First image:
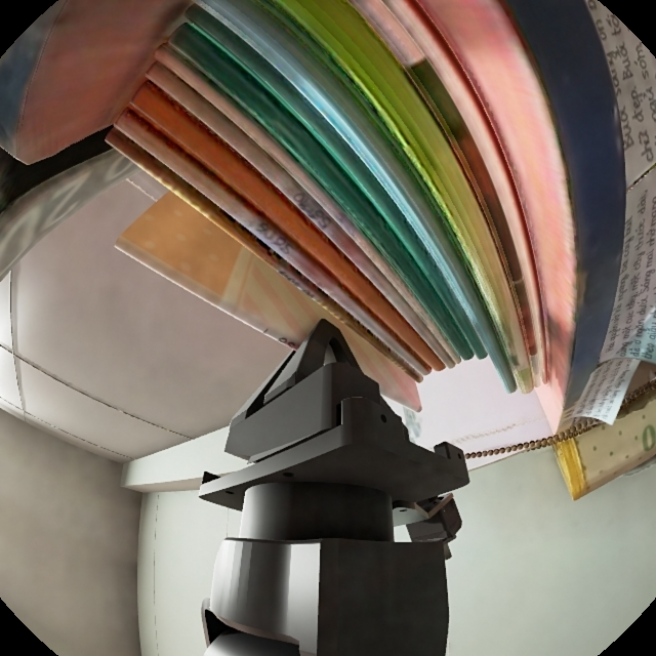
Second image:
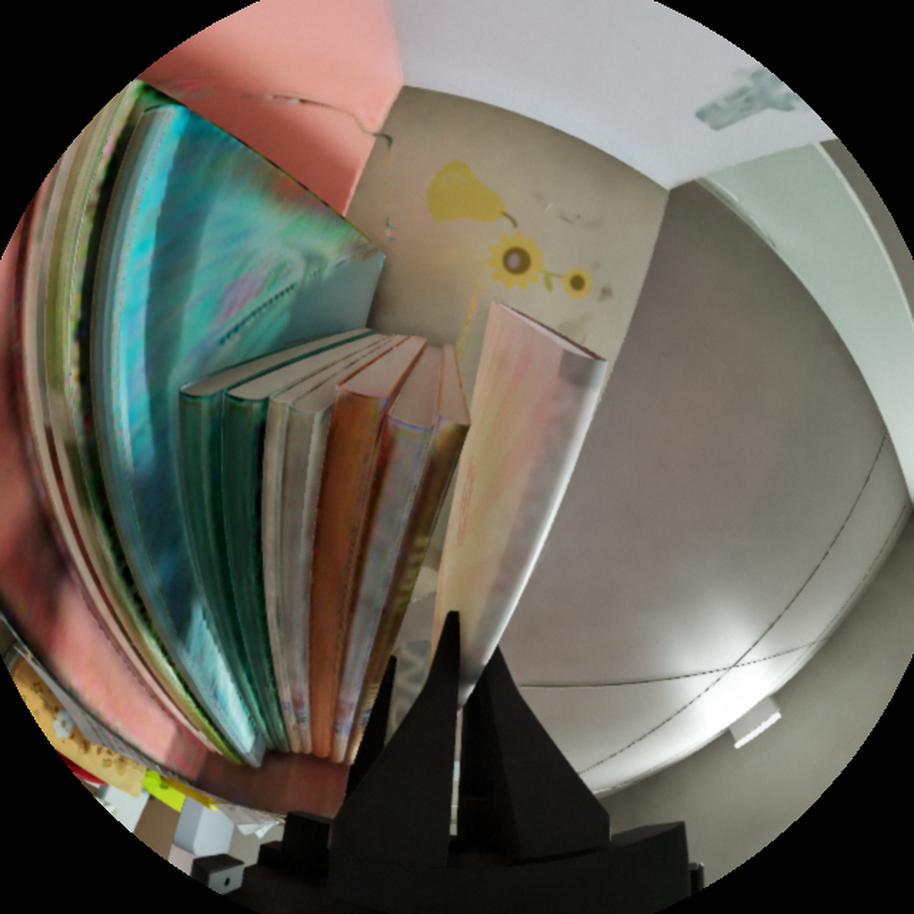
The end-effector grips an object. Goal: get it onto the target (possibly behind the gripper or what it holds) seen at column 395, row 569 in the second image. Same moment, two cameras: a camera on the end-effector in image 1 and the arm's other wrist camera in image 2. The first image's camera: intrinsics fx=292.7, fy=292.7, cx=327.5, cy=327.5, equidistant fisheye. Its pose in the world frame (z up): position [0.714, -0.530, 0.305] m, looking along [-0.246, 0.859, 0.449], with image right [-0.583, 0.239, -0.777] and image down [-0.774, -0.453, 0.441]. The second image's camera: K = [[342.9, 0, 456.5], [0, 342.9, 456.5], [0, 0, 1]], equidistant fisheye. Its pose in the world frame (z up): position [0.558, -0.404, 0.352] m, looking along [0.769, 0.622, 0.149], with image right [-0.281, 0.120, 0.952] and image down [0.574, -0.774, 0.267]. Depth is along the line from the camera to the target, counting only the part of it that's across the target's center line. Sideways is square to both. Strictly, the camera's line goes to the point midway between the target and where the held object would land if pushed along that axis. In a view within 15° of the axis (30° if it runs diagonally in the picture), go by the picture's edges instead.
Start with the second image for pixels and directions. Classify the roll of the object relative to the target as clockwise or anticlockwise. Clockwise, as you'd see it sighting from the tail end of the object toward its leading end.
anticlockwise

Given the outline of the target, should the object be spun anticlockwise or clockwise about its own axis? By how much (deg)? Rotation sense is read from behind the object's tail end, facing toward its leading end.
clockwise, 5°

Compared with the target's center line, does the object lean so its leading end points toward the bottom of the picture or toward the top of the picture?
down

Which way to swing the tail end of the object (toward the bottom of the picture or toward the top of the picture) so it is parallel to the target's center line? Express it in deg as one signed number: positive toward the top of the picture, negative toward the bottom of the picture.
-4

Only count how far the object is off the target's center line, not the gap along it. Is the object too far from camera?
No

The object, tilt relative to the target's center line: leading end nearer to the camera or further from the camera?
further

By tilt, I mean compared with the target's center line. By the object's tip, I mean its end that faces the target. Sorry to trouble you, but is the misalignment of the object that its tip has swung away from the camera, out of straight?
Yes
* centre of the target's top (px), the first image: (310, 219)
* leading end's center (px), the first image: (311, 266)
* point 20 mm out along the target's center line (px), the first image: (288, 236)
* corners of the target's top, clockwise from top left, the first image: (102, 142), (217, 91), (377, 252), (416, 384)
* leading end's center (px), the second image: (455, 546)
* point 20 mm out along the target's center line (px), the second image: (432, 578)
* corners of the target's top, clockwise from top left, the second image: (455, 344), (477, 426), (352, 765), (381, 594)
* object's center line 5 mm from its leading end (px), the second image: (465, 547)
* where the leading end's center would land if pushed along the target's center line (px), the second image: (406, 534)
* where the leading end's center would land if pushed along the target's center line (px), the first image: (337, 247)
